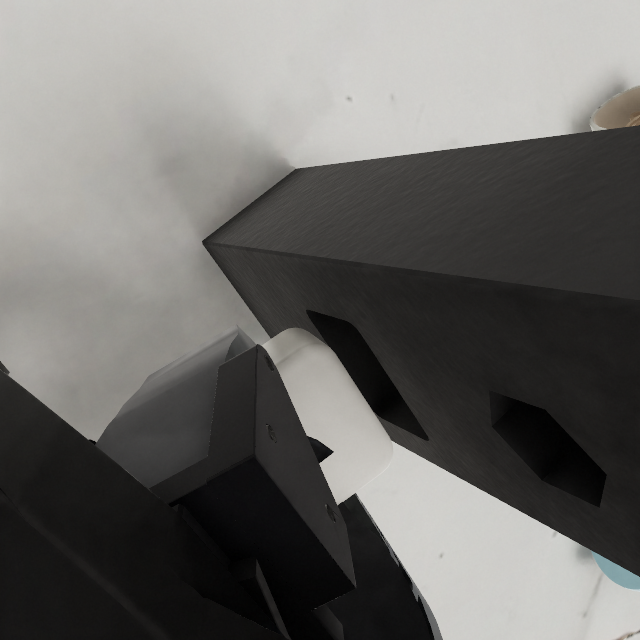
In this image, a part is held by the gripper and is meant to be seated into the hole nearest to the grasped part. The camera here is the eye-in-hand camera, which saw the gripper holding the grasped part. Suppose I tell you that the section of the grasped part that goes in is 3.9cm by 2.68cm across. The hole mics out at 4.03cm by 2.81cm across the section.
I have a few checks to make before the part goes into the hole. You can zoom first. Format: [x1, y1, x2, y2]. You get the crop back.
[230, 210, 500, 480]
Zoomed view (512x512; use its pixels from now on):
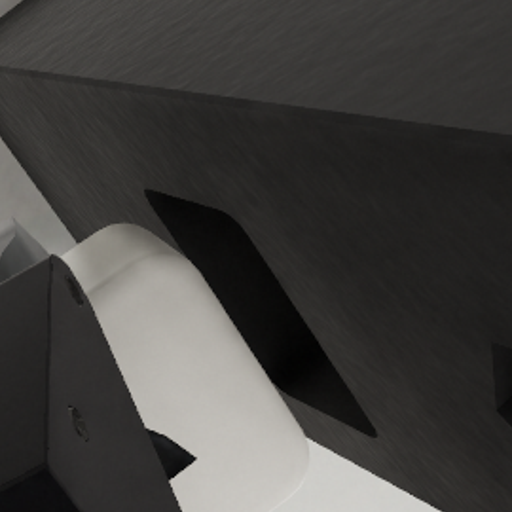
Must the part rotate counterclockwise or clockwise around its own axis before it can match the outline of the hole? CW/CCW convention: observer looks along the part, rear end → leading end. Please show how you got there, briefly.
Across its leading end, its midline runs from (162, 231) to (291, 428)
Matched to the hole, that would run from (166, 234) to (286, 423)
So it's rolled about 6° counterclockwise
=> Clockwise
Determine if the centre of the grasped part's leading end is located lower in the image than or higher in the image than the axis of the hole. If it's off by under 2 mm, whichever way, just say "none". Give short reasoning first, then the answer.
Leading end at (228, 332), hole at (258, 311)
Gap along the axis ≈ 5.2 mm
Pushed straight in, it lands at (256, 307)
Its miss has a component of 4.4 px up in the image
Scale that way ≈ 7.34 px/mm
Offset = 4.4 / 7.34 = 0.6 mm
=> none
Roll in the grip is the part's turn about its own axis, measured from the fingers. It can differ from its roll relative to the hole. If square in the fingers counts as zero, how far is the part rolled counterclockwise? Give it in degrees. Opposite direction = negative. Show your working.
Across its leading end, its midline runs from (162, 231) to (291, 428)
Square in the fingers, that would run from (167, 235) to (285, 422)
So it's rolled about 7° counterclockwise
=> 7
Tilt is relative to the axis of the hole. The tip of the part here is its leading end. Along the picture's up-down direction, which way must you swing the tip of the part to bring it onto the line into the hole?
Upward
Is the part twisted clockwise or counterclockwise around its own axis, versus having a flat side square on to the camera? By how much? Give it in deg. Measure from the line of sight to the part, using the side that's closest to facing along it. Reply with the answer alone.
Clockwise, 22°
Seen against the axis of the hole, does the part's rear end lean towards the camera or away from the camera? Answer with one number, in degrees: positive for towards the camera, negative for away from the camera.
-8
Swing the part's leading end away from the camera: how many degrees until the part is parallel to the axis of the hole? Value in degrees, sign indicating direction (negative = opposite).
8
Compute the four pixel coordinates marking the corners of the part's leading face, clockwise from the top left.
(140, 215), (188, 249), (324, 459), (261, 401)
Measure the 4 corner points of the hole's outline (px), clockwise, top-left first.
(137, 185), (234, 214), (385, 444), (277, 389)
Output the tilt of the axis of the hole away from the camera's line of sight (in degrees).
75°
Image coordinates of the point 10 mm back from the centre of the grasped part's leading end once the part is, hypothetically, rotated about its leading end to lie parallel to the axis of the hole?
(174, 381)
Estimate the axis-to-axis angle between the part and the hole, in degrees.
10°
